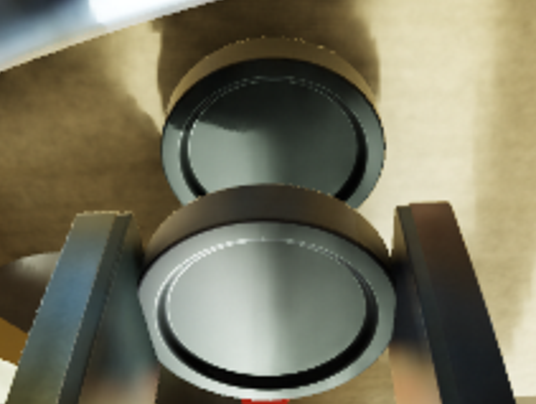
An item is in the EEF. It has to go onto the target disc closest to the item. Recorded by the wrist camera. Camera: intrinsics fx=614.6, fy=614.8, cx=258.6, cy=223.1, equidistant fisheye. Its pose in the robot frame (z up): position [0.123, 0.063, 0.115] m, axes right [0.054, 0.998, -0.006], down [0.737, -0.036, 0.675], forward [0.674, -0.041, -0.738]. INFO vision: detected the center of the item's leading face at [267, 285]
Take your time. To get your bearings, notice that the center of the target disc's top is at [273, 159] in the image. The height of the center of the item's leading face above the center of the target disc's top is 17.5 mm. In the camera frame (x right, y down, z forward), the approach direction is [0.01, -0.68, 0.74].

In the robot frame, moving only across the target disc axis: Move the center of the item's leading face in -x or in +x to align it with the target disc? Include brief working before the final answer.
Move right ≈ 1.0 mm, along [0.03, 1.00, 0.00]
Move away from the camera ≈ -6.7 mm, along [1.00, -0.03, 0.00]
x: 1.0 × 0.03 + -6.7 × 1.0 = -6.7 mm
Answer: -x

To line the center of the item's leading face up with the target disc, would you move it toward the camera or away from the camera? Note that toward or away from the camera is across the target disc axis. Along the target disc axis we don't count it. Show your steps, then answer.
Leading end at [267, 285], target disc at [273, 159]
Gap along the axis ≈ 17.5 mm
Pushed straight on, it lands at [266, 196]
Its miss has a component of 36.7 px away from the camera
Scale that way ≈ 5.46 px/mm
Offset = 36.7 / 5.46 = 6.7 mm
Answer: toward

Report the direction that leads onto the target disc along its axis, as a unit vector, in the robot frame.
[0.00, 0.00, -1.00]

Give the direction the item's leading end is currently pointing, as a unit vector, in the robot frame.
[0.07, 0.01, -1.00]

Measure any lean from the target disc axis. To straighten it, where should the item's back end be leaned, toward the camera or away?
It should be leaned away from the camera.

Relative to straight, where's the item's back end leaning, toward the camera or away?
It's leaning toward the camera.

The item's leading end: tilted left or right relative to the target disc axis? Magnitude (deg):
1° right

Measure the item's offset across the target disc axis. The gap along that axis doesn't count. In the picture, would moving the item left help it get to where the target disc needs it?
No
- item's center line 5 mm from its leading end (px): [266, 314]
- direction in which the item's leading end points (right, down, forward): [0.02, -0.62, 0.78]
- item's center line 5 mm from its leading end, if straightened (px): [267, 316]
